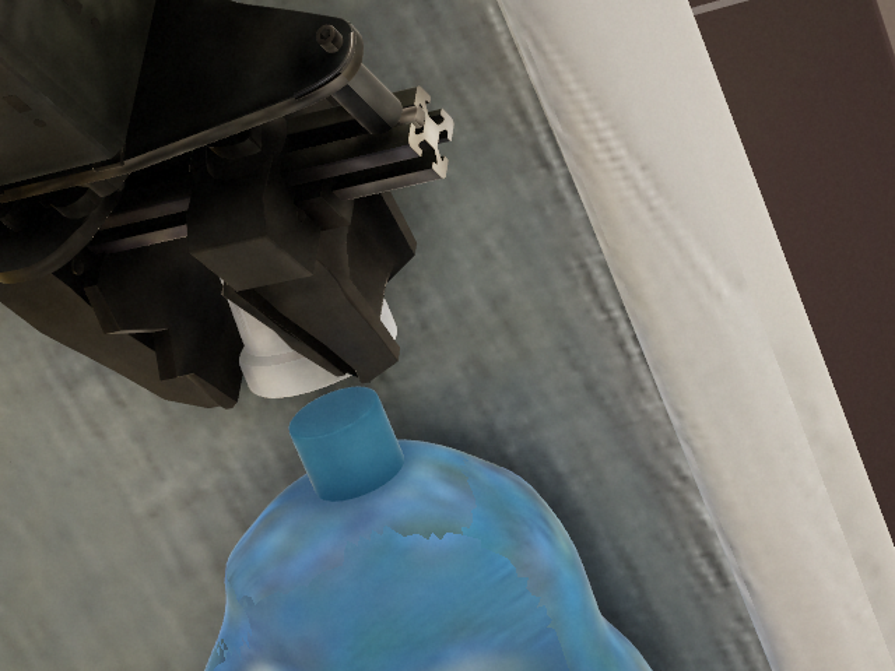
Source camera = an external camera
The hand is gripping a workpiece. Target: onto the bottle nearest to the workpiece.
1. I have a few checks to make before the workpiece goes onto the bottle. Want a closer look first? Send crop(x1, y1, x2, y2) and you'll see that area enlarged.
crop(200, 180, 470, 450)
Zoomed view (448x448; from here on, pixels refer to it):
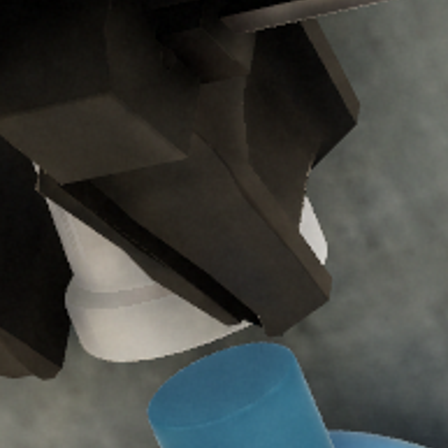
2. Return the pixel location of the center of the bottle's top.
(219, 383)
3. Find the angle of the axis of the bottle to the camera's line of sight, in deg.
66 degrees
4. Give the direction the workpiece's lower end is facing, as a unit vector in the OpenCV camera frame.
[0.35, 0.88, 0.33]
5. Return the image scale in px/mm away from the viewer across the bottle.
4.2
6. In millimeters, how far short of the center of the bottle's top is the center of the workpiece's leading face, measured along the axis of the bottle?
8.0 mm
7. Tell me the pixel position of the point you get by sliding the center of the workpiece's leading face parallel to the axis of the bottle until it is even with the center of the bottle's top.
(236, 368)
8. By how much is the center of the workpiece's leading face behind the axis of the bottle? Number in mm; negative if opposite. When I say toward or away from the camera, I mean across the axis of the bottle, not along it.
1.7
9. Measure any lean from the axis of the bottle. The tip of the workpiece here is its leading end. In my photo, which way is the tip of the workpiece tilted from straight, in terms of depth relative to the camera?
Toward the camera
